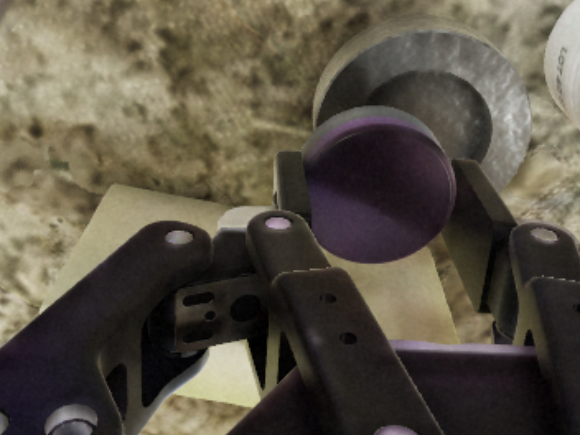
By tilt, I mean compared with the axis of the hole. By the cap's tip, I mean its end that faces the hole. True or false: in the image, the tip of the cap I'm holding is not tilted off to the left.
False

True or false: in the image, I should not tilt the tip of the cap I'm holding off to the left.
True

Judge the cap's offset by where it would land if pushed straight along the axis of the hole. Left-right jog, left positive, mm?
-17 mm

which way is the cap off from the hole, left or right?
left

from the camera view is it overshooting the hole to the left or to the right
to the left
